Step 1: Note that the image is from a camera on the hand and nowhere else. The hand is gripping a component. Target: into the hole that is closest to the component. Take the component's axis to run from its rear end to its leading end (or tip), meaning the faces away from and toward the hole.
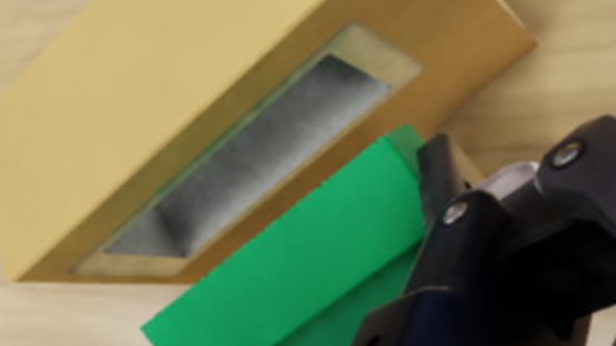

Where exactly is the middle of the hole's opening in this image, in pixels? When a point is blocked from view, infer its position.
(247, 169)
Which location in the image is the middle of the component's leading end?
(275, 223)
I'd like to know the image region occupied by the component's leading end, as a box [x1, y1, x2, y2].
[137, 121, 408, 329]
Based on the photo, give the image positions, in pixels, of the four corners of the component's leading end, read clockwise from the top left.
(137, 329), (383, 134), (408, 121), (193, 290)
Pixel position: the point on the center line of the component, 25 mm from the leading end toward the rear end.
(350, 320)
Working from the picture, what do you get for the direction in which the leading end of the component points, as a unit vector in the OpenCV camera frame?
[-0.61, -0.79, 0.03]
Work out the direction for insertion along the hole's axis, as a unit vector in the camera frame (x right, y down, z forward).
[-0.48, -0.81, 0.33]
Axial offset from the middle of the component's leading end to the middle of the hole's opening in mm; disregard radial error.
14.5 mm
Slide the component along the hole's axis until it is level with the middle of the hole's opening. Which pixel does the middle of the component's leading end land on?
(241, 167)
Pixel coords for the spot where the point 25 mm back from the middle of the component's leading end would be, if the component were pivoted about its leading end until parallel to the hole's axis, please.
(338, 326)
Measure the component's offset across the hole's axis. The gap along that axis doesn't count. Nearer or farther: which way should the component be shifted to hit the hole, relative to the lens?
Farther
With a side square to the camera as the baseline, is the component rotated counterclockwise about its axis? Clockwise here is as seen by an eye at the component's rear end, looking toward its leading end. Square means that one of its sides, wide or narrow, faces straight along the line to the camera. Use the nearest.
Yes
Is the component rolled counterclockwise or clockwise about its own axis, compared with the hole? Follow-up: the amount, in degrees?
Clockwise, 1°
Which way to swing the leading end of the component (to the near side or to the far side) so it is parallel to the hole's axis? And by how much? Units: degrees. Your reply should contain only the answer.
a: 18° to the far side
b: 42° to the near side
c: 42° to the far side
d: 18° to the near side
a
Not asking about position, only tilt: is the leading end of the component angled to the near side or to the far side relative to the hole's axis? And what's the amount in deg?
Near side, 18°
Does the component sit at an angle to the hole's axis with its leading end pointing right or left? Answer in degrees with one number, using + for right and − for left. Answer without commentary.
-6
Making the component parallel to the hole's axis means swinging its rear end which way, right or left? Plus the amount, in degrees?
Left, 6°
